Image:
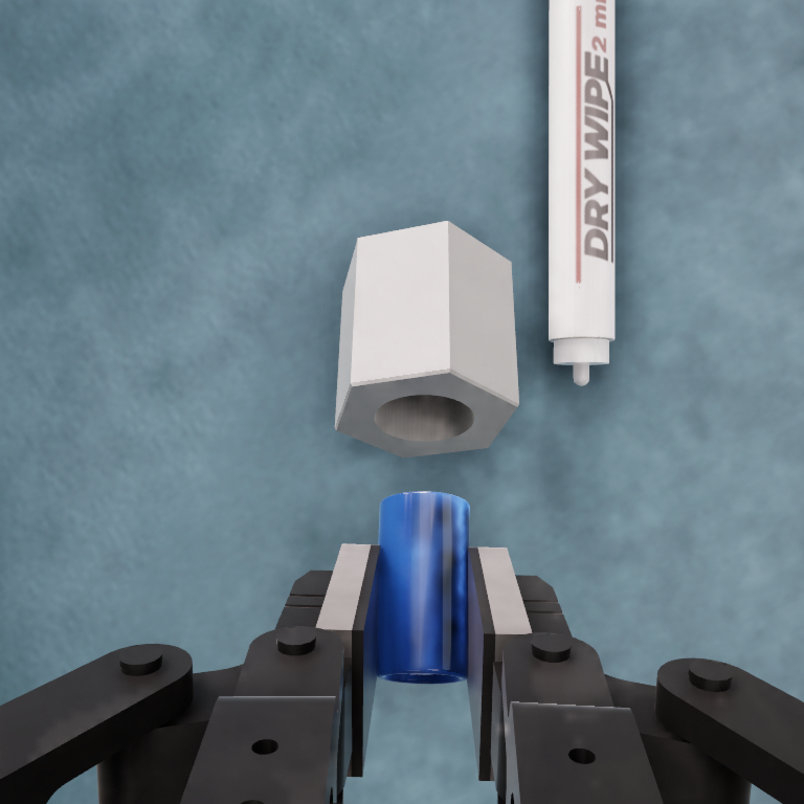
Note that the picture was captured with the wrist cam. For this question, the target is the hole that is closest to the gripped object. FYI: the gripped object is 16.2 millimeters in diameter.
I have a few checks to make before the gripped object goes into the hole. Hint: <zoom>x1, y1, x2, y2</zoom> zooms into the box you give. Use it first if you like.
<zoom>160, 344, 620, 804</zoom>
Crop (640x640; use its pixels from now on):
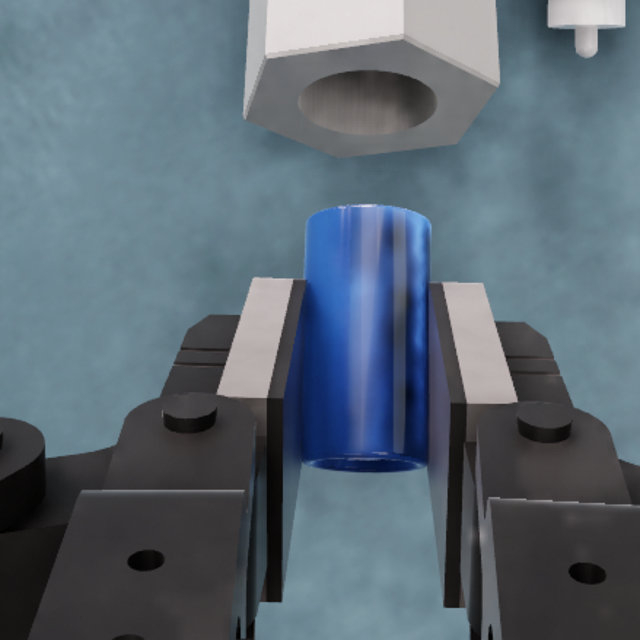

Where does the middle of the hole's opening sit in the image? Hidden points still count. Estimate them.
[367, 104]

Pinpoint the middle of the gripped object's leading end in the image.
[368, 223]

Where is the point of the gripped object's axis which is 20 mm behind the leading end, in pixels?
[366, 379]

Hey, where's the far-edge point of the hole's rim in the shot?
[367, 135]

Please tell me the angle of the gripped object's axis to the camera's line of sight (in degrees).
72 degrees

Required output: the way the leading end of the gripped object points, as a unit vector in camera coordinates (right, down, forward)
[0.02, -0.91, 0.41]

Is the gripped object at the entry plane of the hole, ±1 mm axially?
no

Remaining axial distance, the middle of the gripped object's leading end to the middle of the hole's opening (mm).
17.2 mm

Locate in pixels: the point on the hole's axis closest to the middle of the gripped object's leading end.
[367, 222]

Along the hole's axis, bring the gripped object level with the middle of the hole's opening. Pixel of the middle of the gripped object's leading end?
[368, 106]

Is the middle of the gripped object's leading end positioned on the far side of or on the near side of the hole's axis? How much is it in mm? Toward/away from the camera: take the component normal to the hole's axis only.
far side, 0.5 mm

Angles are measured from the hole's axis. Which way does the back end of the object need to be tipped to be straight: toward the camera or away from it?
The back end needs to be tipped toward the camera.

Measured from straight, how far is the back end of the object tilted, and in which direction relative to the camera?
4°, away from the camera
